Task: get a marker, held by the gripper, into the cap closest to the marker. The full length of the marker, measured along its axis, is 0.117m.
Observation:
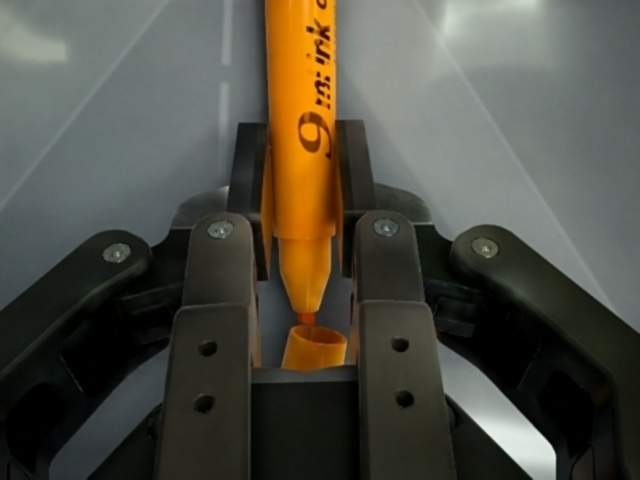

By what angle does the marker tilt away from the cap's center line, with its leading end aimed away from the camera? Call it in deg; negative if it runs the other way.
1
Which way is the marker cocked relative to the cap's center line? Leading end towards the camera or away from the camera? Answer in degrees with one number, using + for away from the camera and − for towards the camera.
1
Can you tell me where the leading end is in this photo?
(307, 326)
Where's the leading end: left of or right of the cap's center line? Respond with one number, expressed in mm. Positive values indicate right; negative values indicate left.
-3.3
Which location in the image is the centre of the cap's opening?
(318, 334)
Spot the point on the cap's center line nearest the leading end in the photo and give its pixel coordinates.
(319, 331)
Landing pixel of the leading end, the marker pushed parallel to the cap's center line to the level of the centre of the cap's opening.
(307, 330)
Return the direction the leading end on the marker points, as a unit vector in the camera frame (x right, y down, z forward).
[0.01, 0.99, 0.15]
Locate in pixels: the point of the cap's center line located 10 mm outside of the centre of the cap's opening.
(325, 300)
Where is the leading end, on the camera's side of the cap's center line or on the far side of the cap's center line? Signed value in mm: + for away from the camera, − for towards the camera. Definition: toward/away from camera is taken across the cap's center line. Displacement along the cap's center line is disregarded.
2.0
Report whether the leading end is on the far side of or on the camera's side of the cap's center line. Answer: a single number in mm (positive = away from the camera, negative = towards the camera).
2.0
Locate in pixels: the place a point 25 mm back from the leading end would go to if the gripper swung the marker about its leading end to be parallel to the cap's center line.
(324, 239)
